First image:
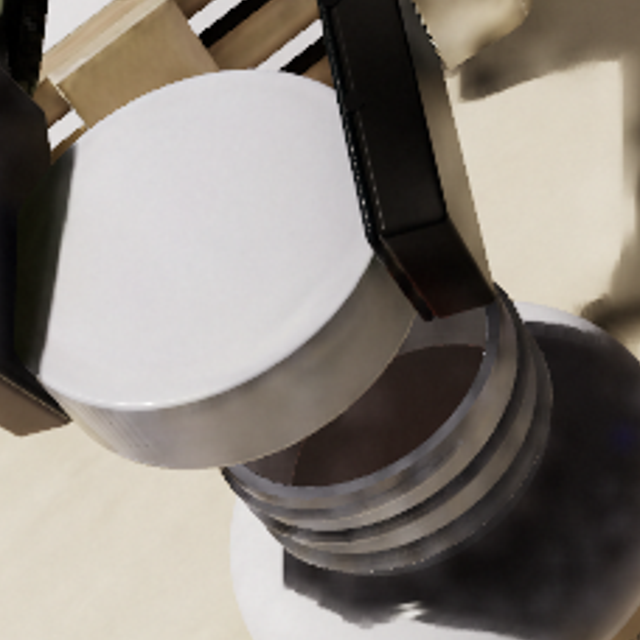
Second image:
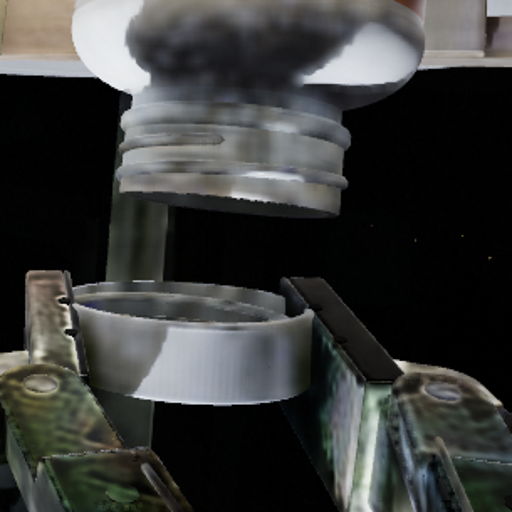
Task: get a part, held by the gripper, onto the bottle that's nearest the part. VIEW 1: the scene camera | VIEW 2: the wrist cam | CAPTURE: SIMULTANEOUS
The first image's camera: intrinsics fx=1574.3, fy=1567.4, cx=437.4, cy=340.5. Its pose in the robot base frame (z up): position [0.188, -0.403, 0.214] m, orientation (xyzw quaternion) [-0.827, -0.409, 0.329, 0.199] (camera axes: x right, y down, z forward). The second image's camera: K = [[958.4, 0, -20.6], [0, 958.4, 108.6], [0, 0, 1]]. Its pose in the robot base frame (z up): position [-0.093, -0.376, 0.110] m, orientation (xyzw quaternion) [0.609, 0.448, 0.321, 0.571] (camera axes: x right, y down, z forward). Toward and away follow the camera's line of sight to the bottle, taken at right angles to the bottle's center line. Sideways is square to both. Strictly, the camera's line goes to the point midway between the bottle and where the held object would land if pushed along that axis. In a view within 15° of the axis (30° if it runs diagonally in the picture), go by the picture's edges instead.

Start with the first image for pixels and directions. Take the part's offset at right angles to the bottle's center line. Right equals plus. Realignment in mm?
5.3 mm
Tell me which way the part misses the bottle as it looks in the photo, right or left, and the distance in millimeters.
Left, 5.3 millimeters
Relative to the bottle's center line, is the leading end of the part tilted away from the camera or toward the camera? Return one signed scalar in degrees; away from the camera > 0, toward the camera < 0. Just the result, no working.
8
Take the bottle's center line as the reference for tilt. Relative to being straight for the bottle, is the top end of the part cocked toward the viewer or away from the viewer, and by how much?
Toward the viewer, 8°
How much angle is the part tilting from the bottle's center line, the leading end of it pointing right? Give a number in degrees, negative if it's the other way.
-2
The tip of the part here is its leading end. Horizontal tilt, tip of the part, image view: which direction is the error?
Left
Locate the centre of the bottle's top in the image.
(350, 362)
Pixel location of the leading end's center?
(235, 294)
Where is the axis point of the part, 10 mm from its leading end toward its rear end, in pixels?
(194, 235)
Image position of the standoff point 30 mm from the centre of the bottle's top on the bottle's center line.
(214, 173)
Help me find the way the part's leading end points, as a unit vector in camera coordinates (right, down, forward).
[0.28, 0.54, 0.80]
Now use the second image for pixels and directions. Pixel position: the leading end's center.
(183, 300)
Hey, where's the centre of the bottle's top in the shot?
(226, 205)
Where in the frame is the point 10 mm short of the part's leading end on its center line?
(182, 362)
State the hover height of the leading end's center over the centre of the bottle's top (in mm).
16.0 mm
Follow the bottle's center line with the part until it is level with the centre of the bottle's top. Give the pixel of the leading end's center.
(192, 201)
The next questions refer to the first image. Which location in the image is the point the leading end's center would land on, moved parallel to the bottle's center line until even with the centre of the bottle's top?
(306, 387)
